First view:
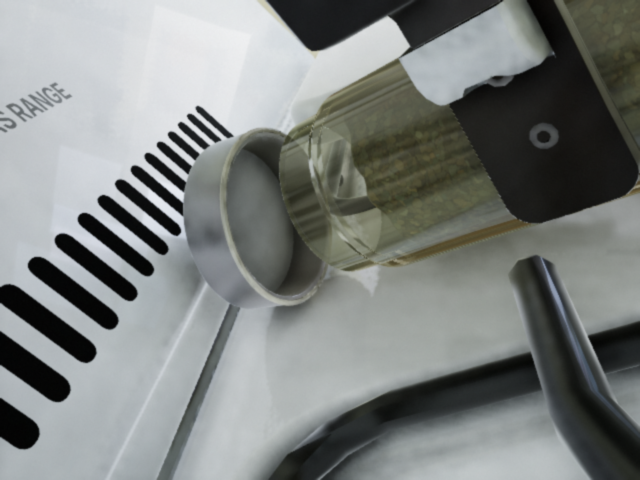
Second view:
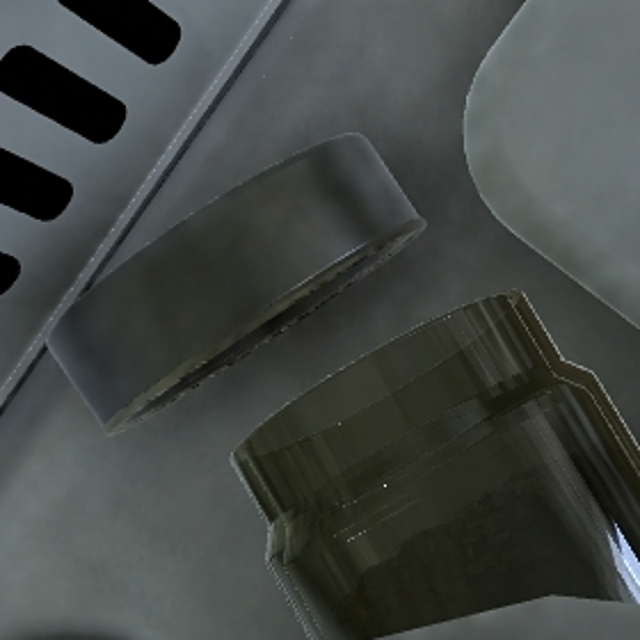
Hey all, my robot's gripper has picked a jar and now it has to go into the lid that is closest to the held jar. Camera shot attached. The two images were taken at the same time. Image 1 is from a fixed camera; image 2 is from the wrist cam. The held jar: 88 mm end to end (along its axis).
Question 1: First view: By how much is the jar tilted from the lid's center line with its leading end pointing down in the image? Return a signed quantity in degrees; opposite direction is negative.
+8
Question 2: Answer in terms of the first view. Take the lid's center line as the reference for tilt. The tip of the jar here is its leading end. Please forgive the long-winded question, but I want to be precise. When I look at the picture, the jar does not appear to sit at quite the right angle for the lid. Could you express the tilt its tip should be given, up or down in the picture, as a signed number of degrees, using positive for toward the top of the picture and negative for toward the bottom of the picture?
+8°
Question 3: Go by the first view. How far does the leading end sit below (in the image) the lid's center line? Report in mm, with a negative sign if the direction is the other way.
-2
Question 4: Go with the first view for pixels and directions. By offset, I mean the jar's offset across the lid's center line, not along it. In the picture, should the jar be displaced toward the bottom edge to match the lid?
Yes
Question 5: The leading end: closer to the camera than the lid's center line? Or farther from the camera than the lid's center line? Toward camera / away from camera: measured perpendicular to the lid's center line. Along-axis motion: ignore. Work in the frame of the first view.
Farther
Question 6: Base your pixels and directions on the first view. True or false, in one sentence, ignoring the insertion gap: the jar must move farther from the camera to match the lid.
False, it must not move farther from the camera.
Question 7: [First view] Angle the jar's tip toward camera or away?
toward
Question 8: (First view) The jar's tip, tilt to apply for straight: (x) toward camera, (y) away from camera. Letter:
x
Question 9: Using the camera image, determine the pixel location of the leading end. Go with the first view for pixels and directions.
(335, 194)
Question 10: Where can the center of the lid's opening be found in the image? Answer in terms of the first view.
(282, 215)
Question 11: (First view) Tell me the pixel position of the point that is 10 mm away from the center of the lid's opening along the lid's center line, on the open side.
(315, 207)
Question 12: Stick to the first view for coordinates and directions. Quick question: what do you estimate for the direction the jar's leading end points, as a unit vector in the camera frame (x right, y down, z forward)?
[-0.73, 0.28, 0.62]
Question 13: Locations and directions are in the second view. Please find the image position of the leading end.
(376, 376)
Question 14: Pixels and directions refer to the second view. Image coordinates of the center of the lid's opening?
(267, 331)
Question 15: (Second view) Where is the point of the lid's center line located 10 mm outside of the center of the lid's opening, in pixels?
(314, 400)
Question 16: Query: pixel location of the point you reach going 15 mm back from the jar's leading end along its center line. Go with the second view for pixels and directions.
(439, 484)
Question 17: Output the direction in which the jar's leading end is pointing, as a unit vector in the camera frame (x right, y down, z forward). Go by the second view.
[-0.50, -0.86, 0.11]
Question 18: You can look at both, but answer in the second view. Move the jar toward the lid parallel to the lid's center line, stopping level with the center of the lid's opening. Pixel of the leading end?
(321, 294)
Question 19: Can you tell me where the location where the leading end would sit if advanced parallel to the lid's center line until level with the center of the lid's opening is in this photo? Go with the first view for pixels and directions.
(297, 203)
